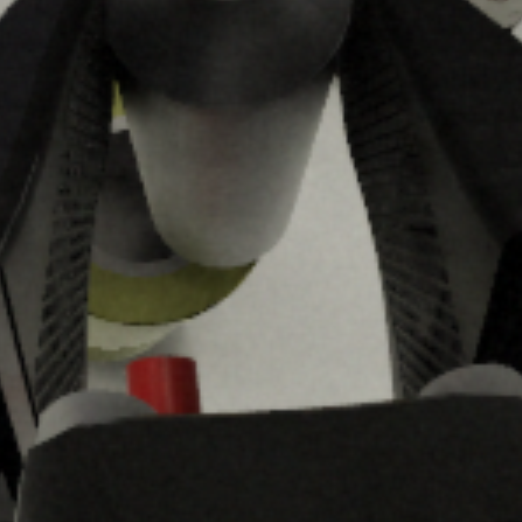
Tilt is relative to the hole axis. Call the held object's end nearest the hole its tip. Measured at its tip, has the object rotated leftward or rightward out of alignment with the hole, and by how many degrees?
Rightward, 12°
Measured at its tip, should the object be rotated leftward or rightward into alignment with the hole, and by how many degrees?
Leftward, 12°
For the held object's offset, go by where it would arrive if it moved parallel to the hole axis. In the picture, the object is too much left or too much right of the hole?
Too much right
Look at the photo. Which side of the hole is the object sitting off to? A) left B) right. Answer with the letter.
B
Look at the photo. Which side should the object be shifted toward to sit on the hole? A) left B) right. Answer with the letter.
A
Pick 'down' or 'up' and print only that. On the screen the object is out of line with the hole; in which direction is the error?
down
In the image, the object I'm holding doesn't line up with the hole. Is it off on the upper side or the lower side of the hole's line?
lower
